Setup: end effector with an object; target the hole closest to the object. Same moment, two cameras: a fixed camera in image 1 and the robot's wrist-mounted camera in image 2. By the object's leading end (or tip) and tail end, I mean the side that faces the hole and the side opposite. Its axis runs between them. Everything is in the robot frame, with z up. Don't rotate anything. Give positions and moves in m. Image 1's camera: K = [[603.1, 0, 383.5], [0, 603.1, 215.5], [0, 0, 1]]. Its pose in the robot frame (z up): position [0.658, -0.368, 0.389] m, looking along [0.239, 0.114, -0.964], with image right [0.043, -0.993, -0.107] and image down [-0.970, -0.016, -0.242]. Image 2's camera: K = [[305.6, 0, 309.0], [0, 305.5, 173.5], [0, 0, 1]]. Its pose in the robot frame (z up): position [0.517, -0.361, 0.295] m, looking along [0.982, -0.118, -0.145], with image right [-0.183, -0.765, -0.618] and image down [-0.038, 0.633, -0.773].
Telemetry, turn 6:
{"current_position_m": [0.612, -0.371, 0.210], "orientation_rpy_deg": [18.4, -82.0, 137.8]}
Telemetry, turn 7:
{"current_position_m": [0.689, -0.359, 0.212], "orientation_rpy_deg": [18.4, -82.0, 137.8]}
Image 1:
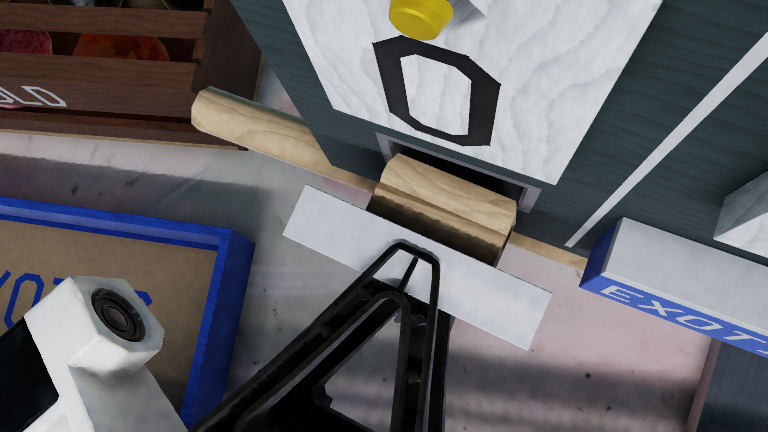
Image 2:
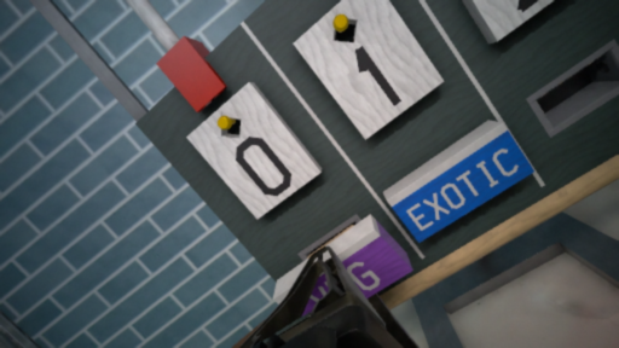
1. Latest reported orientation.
[18.4, -82.0, 137.8]

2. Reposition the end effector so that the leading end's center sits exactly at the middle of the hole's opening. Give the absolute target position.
[0.692, -0.358, 0.209]

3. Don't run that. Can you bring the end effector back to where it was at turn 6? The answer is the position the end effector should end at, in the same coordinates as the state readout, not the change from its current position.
[0.612, -0.371, 0.210]
